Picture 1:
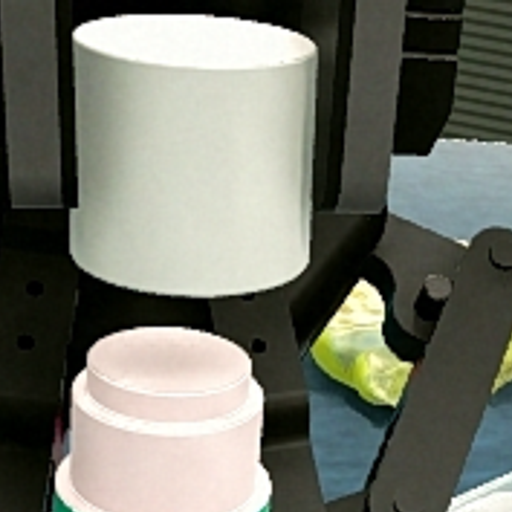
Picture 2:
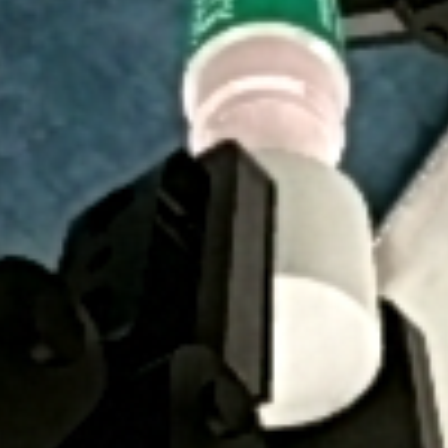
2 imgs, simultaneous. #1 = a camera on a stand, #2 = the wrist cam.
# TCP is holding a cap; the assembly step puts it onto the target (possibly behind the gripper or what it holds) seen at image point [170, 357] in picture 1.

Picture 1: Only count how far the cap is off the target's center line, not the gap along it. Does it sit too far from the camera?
No.

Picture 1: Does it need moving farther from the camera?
Yes.

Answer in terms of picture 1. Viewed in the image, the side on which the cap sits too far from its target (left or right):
Right

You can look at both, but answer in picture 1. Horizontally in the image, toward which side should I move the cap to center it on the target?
The left.
